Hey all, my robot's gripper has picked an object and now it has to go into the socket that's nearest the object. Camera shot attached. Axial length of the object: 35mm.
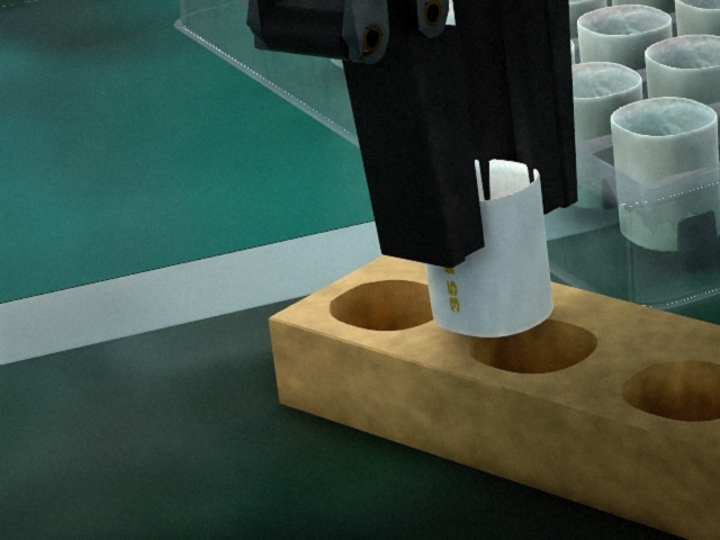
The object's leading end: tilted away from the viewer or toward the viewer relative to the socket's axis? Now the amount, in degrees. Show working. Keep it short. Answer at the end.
If it were straight, the object would be seen about 65° from end-on
It's seen about 67° from end-on
Its top leans 67 - 65 = 2° away from the viewer, so its leading end points toward the viewer
So: Toward, 2°

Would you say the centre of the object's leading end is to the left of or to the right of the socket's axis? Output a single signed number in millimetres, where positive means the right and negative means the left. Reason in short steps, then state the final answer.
Leading end at (492, 315), socket at (531, 344)
Gap along the axis ≈ 7.0 mm
Pushed straight in, it lands at (494, 341)
Its miss has a component of 36.5 px to the left
Scale that way ≈ 4.11 px/mm
Offset = 36.5 / 4.11 = 8.9 mm
So: -8.9

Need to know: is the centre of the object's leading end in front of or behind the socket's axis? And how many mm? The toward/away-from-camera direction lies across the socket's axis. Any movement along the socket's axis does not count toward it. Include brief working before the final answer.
Leading end at (492, 315), socket at (531, 344)
Gap along the axis ≈ 7.0 mm
Pushed straight in, it lands at (494, 341)
Its miss has a component of 6.5 px away from the viewer
Scale that way ≈ 1.8 px/mm
Offset = 6.5 / 1.8 = 3.6 mm
So: Behind, 3.6 mm

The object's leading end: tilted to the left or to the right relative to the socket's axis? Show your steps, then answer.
Leading end at (492, 315)
10 mm back along its center line: (487, 277)
If it were straight, that would be at (488, 278)
The difference has a component of 1.5 px to the left
At about 4.15 px/mm, that's 1.5 / 4.15 = 0.4 mm
Its top leans asin(0.4 / 10) = 2° that way, so its leading end points to the right
So: Right

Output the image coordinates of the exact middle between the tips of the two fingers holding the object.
(479, 218)

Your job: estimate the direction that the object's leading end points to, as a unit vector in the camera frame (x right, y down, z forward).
[0.14, 0.92, 0.37]

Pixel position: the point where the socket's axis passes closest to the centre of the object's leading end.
(529, 318)
